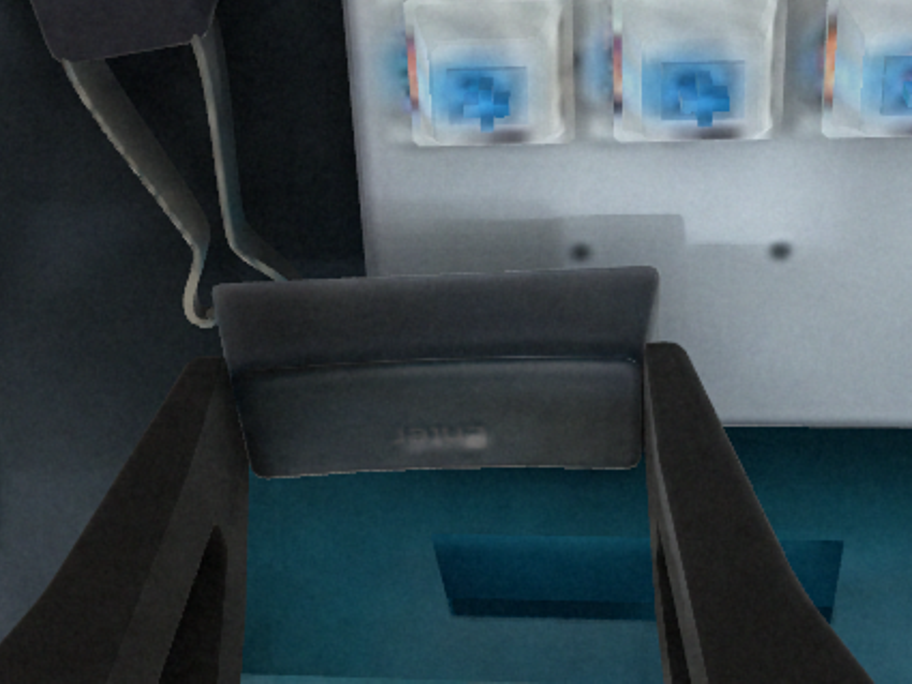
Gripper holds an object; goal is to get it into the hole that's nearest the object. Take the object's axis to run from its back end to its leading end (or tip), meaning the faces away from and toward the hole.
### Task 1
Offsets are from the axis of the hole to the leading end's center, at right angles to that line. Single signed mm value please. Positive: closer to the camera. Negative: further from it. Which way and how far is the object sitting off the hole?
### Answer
2

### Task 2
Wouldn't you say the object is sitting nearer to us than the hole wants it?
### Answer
Yes

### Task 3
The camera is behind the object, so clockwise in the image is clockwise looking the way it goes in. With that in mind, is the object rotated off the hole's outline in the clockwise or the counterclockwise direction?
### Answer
It's rotated off in the counterclockwise direction.

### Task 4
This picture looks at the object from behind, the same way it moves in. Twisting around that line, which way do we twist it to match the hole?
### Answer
Clockwise.

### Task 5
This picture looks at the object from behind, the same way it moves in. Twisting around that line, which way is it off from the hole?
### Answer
Counterclockwise.

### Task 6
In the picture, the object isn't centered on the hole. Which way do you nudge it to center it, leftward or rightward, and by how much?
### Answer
Rightward, 18 mm

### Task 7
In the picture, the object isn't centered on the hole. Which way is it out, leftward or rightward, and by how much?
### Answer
Leftward, 18 mm

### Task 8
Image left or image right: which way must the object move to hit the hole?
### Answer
Image right
